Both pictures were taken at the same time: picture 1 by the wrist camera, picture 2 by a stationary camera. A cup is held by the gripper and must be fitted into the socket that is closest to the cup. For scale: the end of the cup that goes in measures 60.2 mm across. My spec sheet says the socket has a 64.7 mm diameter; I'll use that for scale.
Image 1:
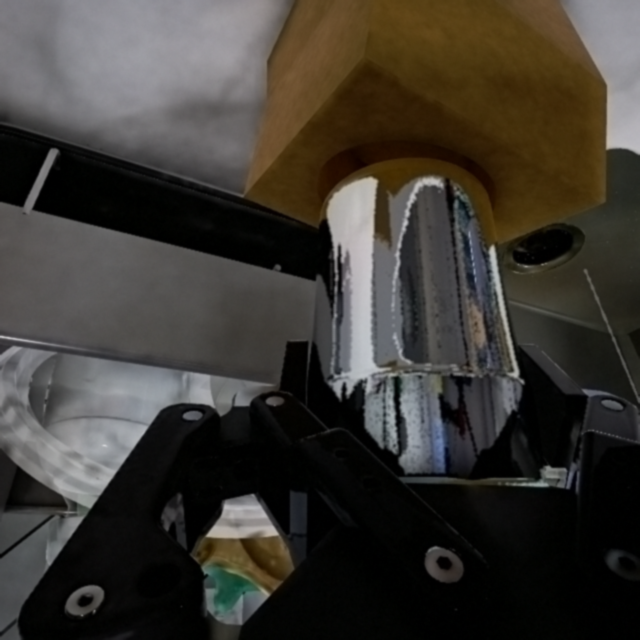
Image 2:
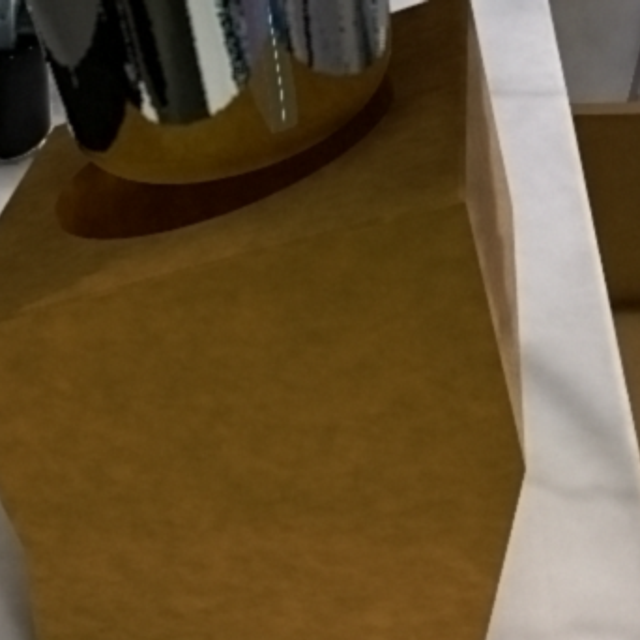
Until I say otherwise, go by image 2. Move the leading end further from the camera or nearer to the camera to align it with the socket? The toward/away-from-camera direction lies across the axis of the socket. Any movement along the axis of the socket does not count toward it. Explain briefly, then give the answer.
Image 2: leading end at [229, 109], socket at [215, 148]
Image 1: leading end at [401, 203], socket at [403, 198]
Let g be the gap along the axis, d the offset away from image 2's camera, and s the offset to the right in image 2
s ≈ 4.5 mm
In image 2 it looks 5.6 mm out along the axis: 0.95 g + 0.32 d = 5.6
In image 1 it looks -0.3 mm across the axis (right is positive): -0.95 d + 0.32 s = -0.3
Solving: g = 5.3 mm, d = 1.8 mm
=> nearer
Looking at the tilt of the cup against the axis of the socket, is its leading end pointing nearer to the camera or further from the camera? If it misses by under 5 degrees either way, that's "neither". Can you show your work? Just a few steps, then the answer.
If it were straight, the cup would be seen about 72° from end-on
It's seen about 64° from end-on
Its tail end leans 72 - 64 = 8° nearer to the camera, so its leading end points further from the camera
=> further
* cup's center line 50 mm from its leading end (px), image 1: [410, 338]
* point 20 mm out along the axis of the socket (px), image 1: [396, 247]
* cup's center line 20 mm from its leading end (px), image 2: [208, 3]
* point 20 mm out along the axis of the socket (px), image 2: [181, 44]
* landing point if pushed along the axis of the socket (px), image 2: [237, 135]
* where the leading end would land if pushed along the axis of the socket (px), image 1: [403, 190]
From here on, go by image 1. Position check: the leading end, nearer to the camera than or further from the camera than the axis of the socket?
nearer
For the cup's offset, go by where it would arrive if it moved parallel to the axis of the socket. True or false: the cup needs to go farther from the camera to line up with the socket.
True
